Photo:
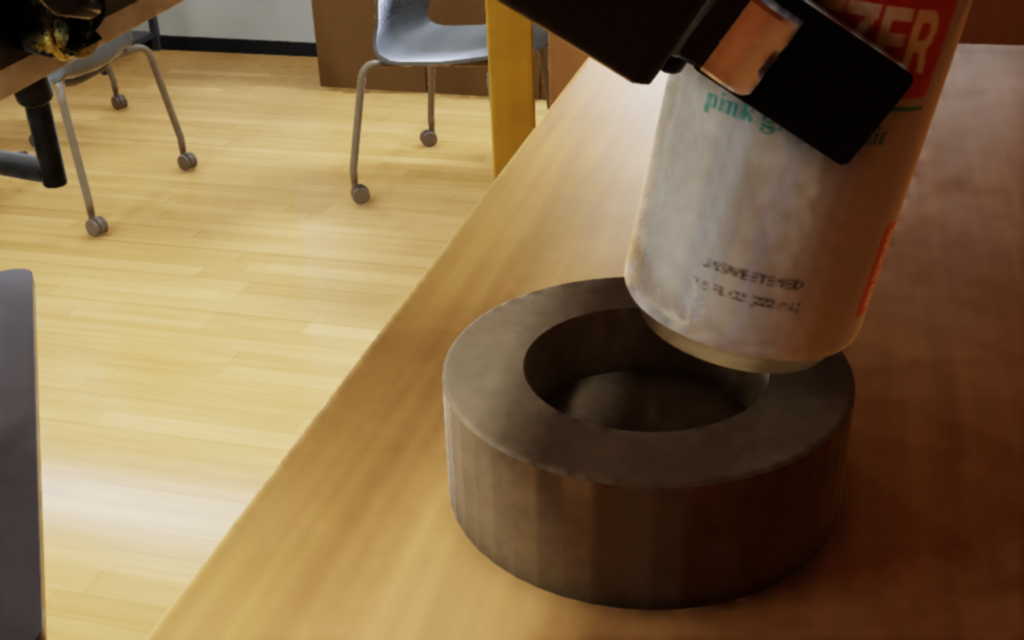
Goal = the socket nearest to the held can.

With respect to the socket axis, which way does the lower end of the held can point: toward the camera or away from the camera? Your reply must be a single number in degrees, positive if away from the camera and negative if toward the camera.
-2.0
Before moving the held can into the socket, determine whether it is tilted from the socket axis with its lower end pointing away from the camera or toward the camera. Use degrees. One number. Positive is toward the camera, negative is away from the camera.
2.0
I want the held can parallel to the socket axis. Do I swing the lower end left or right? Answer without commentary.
right
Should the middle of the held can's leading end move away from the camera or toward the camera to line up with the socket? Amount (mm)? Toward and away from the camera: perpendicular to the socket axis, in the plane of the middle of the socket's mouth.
toward, 3.9 mm
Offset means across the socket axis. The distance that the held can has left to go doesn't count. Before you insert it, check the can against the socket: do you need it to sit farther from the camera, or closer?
Closer
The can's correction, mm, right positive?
-20.8 mm
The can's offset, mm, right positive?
20.8 mm
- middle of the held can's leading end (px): [732, 326]
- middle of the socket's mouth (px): [645, 364]
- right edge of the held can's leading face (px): [827, 346]
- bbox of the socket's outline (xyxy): [523, 307, 768, 431]
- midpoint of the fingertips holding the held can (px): [879, 89]
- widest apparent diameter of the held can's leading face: 195 px
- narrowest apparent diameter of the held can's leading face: 82 px
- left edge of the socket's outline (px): [524, 357]
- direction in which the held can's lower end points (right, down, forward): [-0.16, 0.87, 0.46]
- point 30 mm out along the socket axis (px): [648, 254]
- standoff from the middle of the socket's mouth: 9.9 mm
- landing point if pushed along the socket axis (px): [729, 361]
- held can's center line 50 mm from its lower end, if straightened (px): [746, 131]
